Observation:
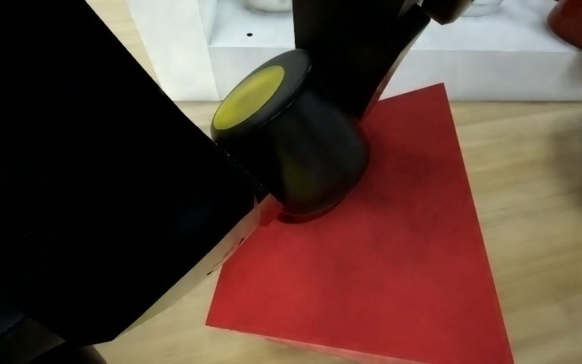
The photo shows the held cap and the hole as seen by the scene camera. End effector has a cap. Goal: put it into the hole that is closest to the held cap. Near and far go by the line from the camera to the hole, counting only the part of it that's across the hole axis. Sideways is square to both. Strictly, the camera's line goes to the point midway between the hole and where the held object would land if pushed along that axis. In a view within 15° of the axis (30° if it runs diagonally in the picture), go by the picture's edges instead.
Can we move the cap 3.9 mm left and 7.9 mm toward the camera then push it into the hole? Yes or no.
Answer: No. That move goes the wrong way. Swing the cap's rear end 2° right and 6° toward the camera, pivoting on its leading end. Move the cap 3.9 mm left and 7.9 mm away from the camera. Then slide it straight in.

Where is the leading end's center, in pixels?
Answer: (315, 165)

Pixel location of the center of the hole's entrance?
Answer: (304, 174)

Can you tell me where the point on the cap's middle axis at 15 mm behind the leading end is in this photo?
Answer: (285, 127)

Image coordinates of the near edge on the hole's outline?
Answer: (331, 210)

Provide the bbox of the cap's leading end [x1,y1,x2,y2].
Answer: [268, 123, 372, 216]

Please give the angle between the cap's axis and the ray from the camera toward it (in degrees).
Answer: 51

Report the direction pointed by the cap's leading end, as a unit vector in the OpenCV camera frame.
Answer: [0.54, 0.57, 0.62]

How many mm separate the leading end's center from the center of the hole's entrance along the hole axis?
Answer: 8.2 mm

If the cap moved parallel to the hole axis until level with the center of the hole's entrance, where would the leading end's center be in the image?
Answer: (326, 181)

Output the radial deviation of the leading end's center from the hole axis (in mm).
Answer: 8.8
